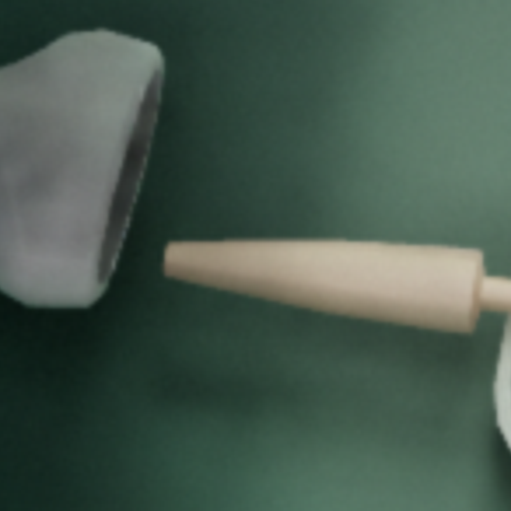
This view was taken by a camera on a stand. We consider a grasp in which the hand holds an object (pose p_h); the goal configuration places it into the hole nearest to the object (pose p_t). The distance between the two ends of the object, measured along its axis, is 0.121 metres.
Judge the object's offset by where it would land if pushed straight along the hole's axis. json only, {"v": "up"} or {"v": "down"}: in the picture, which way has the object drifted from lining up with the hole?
{"v": "down"}
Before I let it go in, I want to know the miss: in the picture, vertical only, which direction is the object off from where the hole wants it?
Down
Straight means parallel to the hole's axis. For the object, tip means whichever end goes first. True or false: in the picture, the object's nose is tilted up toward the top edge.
False
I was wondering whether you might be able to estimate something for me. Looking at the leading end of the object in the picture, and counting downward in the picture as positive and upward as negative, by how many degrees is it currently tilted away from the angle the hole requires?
+3°
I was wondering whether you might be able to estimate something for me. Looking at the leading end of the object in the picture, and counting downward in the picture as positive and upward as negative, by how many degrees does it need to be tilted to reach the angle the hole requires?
-3°
